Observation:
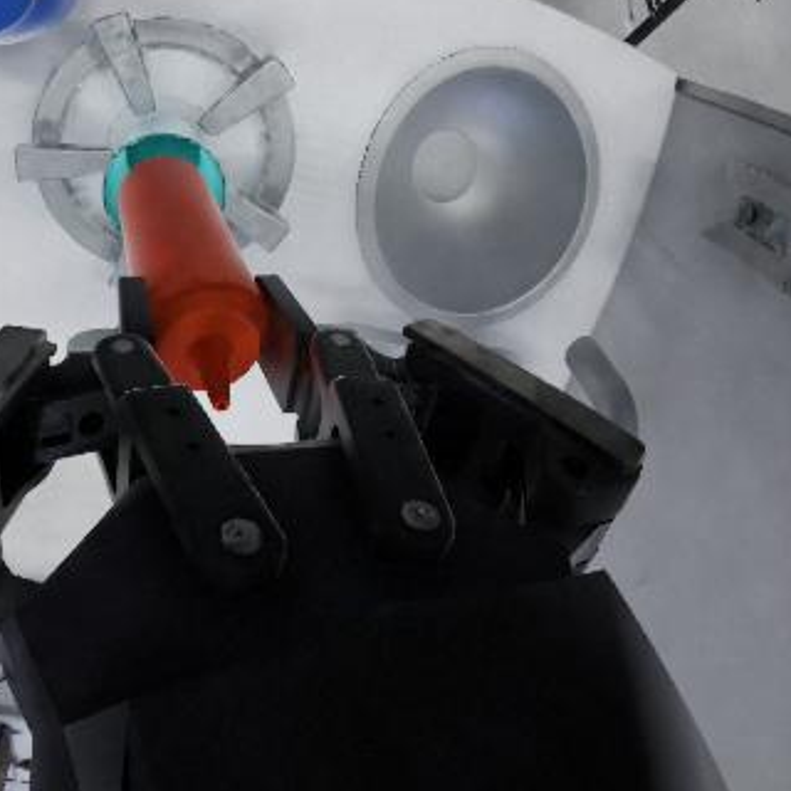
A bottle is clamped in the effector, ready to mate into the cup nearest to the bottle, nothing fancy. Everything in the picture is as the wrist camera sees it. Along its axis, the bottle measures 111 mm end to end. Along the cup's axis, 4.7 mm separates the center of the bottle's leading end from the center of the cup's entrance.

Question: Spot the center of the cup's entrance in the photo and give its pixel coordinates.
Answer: (164, 194)

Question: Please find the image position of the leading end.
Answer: (163, 199)

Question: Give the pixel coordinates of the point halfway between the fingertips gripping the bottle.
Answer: (196, 306)

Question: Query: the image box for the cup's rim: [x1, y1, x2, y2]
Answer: [104, 136, 223, 249]

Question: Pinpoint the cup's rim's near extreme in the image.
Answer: (162, 135)

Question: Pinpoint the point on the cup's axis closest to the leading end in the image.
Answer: (164, 198)

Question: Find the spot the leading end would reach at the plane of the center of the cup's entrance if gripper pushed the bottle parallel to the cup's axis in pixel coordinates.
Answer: (163, 195)

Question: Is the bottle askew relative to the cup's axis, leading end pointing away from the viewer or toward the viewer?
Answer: toward

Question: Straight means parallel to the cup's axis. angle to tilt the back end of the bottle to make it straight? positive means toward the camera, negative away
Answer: +7°

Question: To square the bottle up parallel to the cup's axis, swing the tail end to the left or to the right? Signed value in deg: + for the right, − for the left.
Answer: -7

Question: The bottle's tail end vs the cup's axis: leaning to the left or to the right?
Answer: right
